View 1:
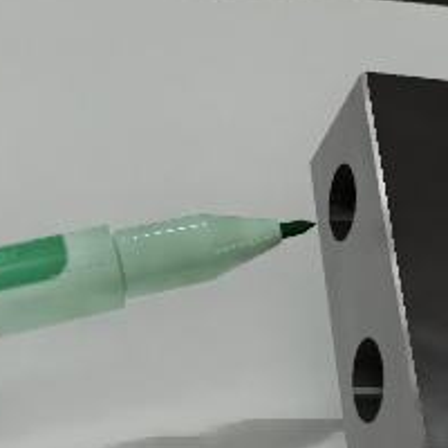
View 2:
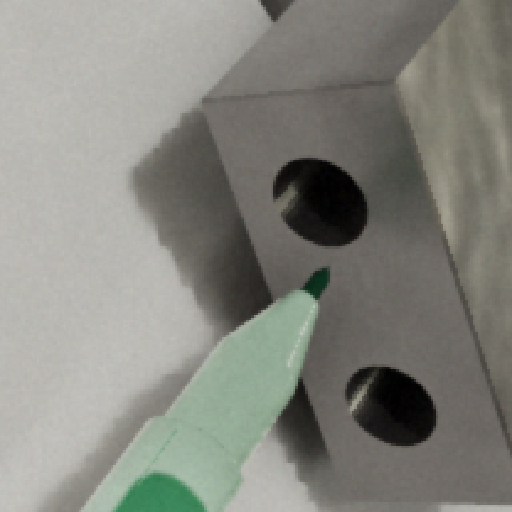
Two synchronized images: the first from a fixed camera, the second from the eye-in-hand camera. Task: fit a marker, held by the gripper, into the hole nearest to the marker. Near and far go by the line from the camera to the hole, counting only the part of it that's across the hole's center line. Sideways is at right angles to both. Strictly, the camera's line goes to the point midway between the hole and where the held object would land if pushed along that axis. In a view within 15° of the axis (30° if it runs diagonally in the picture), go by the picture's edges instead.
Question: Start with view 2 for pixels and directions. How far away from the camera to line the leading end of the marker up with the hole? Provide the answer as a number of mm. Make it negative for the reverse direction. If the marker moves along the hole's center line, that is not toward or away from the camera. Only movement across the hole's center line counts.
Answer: -1.5
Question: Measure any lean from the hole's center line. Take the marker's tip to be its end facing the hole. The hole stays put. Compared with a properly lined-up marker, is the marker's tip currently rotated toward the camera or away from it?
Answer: The tip is rotated 15° toward the camera.
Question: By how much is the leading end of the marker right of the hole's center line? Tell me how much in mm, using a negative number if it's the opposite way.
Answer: 4.4
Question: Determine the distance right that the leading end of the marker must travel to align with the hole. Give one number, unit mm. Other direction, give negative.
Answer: -4.4
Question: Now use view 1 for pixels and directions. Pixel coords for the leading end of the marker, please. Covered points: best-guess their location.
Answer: (317, 223)
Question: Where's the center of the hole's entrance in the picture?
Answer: (341, 202)
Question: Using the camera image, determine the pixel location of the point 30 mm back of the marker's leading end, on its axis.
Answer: (72, 277)
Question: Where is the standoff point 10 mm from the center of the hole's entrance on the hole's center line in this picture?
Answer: (266, 197)
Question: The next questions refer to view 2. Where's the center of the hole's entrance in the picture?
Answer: (320, 202)
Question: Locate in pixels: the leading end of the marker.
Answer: (331, 264)
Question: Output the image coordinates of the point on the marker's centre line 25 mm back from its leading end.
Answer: (193, 456)
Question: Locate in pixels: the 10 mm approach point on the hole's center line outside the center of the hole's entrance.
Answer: (276, 257)
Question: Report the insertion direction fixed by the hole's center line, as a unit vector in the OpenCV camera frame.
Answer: [0.44, -0.52, 0.73]
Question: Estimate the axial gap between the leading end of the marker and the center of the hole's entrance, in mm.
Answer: 4.4 mm
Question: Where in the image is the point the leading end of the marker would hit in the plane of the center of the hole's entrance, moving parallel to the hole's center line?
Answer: (349, 239)
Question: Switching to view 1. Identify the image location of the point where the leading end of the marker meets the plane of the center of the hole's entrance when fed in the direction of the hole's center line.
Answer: (351, 225)
